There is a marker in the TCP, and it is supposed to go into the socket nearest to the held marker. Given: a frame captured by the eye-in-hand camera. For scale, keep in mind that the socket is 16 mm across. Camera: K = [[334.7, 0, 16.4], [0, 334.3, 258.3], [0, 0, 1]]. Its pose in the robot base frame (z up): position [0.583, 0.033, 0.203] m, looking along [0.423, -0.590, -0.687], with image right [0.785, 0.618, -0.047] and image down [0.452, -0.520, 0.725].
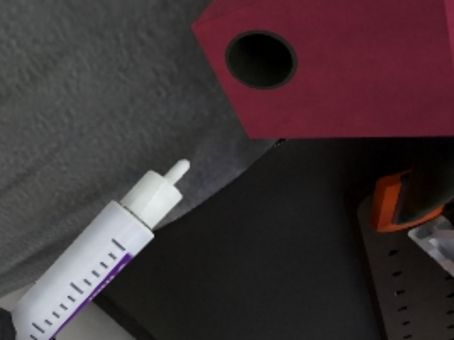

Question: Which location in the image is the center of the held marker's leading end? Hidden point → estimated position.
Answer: [187, 160]
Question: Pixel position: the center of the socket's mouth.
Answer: [258, 61]
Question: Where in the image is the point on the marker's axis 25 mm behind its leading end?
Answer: [119, 232]
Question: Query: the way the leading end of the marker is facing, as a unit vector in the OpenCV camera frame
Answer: [0.64, -0.73, -0.25]
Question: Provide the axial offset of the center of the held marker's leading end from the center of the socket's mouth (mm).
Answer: 32
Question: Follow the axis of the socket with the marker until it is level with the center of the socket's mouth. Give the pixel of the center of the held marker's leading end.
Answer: [268, 66]
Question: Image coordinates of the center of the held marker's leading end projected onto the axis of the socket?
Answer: [178, 155]
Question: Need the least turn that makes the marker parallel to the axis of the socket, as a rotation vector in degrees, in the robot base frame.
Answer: [-12, -1, -5]
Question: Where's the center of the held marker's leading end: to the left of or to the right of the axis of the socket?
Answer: right
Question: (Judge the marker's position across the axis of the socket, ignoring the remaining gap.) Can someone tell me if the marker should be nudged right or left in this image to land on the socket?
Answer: It should be nudged left.
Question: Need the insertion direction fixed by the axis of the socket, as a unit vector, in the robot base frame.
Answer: [0.15, 0.81, -0.56]
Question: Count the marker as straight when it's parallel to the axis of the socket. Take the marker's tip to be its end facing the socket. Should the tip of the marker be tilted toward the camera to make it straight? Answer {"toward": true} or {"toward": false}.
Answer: {"toward": false}
